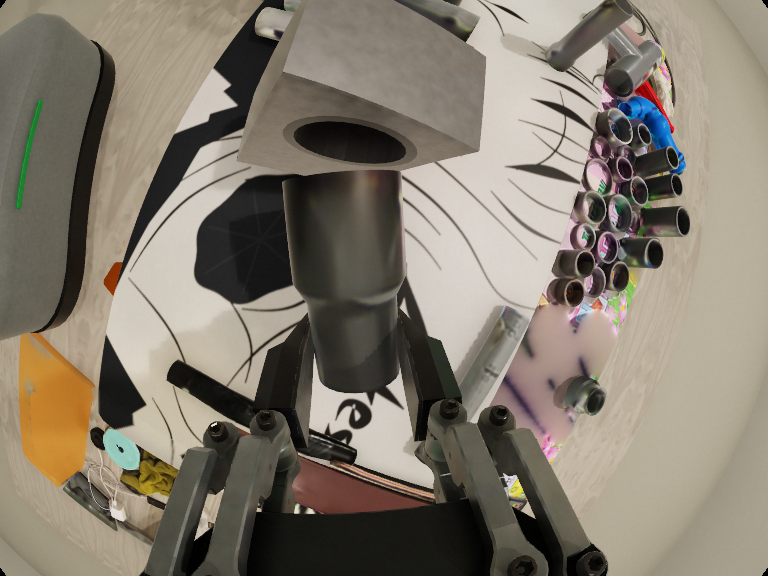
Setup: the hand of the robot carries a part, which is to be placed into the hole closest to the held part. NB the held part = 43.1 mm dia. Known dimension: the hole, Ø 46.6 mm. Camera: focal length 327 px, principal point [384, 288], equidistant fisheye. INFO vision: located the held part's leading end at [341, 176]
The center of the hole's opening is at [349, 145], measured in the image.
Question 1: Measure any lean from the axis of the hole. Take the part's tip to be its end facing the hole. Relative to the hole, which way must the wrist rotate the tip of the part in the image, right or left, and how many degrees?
Right, 14 degrees

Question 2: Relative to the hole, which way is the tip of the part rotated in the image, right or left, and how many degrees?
Left, 14 degrees

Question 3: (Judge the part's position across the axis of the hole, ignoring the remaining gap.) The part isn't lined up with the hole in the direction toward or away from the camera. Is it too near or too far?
Too near

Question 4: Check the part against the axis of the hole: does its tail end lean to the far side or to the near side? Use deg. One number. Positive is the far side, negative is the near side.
9

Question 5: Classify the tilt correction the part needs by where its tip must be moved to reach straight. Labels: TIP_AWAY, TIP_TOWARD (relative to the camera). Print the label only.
TIP_AWAY

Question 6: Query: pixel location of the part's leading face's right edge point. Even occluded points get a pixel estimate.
[400, 173]

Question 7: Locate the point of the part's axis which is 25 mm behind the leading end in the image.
[346, 244]

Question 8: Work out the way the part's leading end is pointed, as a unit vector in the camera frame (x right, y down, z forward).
[-0.06, -0.96, -0.27]

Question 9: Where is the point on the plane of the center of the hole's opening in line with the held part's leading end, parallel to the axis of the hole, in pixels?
[349, 134]

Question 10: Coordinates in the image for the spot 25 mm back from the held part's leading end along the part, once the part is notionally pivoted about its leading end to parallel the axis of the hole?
[330, 244]

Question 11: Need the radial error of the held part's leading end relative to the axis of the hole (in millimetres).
12.6
